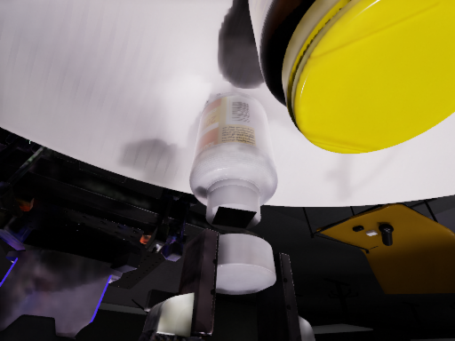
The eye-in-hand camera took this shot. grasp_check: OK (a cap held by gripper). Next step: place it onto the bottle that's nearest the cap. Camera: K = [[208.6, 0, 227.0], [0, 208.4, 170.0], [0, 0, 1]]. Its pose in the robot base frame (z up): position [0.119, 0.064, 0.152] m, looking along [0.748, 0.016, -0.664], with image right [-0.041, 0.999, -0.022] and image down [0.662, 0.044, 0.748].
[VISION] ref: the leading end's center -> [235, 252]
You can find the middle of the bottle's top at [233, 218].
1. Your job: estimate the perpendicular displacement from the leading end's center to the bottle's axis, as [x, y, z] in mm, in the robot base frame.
[-7.0, -1.5, 0.0]
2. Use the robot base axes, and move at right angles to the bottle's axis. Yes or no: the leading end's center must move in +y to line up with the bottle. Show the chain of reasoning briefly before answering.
Move right ≈ -1.1 mm, along [-0.06, 1.00, 0.00]
Move away from the camera ≈ -7.0 mm, along [1.00, 0.06, 0.00]
y: -1.1 × 1.0 + -7.0 × 0.06 = -1.5 mm
=> No
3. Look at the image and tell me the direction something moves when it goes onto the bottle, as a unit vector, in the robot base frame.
[0.00, 0.00, -1.00]
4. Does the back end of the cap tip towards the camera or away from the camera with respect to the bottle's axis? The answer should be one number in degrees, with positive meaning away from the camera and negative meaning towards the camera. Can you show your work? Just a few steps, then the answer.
If it were straight, the cap would be seen about 70° from end-on
It's seen about 64° from end-on
Its back end leans 70 - 64 = 6° towards the camera, so its leading end points away from the camera
=> -6
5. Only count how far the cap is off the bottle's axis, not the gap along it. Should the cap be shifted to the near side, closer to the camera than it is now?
Yes
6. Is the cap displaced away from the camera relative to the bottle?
Yes
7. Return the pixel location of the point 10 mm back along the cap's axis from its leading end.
[235, 272]
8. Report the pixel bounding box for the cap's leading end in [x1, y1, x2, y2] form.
[198, 233, 271, 267]
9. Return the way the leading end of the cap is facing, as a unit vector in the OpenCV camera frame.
[0.01, -0.68, 0.73]
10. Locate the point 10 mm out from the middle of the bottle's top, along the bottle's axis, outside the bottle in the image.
[233, 235]
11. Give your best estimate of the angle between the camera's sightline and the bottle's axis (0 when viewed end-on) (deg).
61 deg
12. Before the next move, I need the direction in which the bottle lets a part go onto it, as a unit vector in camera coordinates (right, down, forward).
[0.02, -0.75, 0.66]
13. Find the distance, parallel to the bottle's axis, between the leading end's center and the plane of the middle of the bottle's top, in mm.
16.5 mm
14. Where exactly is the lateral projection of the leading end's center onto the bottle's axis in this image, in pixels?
[233, 247]
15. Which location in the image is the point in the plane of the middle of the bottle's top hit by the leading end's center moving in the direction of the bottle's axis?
[235, 224]
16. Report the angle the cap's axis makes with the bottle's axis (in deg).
6 deg
